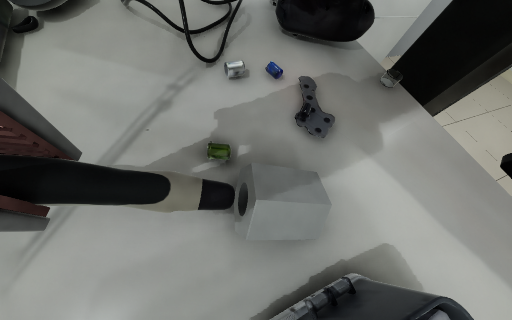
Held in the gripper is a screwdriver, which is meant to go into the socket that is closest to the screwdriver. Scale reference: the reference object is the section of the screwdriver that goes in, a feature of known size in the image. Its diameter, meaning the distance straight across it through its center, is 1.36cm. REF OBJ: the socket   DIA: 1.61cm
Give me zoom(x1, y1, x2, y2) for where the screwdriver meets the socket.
zoom(100, 100, 310, 310)
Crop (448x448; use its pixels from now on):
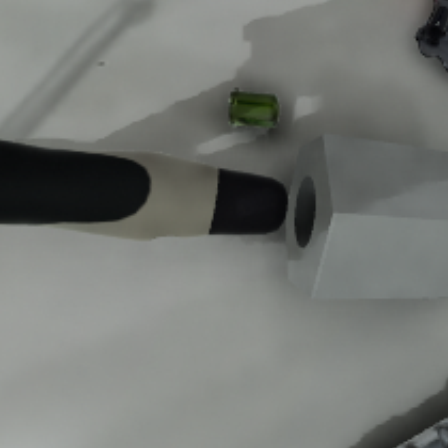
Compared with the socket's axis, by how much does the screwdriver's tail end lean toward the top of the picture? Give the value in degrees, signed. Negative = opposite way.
1
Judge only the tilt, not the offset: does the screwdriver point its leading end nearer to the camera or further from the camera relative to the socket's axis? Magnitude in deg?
further, 3 degrees
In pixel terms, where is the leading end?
[283, 206]
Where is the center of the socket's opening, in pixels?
[304, 211]
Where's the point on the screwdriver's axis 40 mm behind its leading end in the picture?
[64, 187]
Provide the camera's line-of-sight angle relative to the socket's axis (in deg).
74 degrees
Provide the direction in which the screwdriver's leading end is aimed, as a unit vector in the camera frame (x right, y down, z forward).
[0.91, 0.17, 0.37]
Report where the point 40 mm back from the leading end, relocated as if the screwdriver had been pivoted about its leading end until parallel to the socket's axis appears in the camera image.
[67, 191]
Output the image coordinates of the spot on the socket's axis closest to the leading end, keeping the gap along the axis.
[283, 209]
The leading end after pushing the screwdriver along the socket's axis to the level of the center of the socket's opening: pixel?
[305, 208]
